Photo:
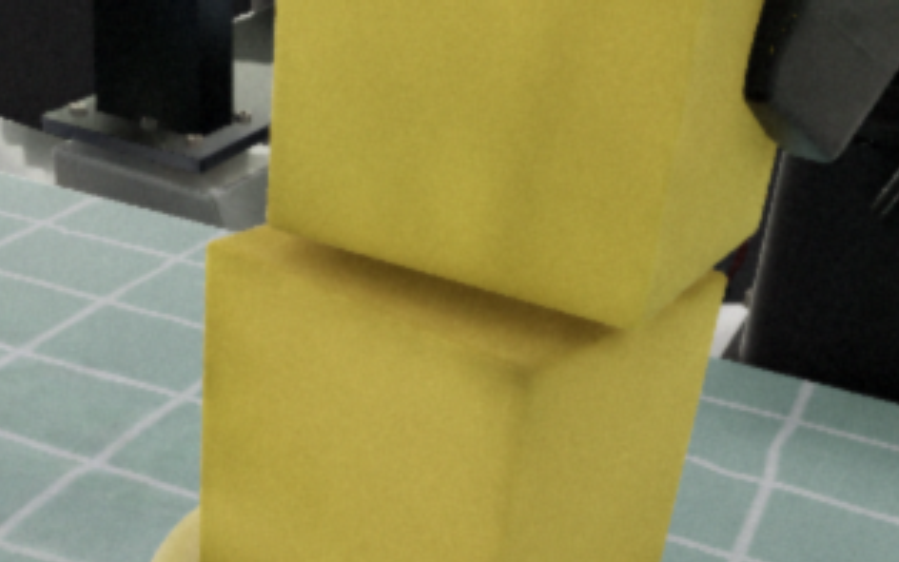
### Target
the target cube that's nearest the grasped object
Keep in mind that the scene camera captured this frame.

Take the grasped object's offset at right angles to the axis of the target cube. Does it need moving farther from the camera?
No.
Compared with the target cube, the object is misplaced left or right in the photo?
Right
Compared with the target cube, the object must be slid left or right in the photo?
Left
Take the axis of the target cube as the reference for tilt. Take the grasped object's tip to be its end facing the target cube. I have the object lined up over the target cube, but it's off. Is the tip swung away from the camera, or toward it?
Toward the camera.
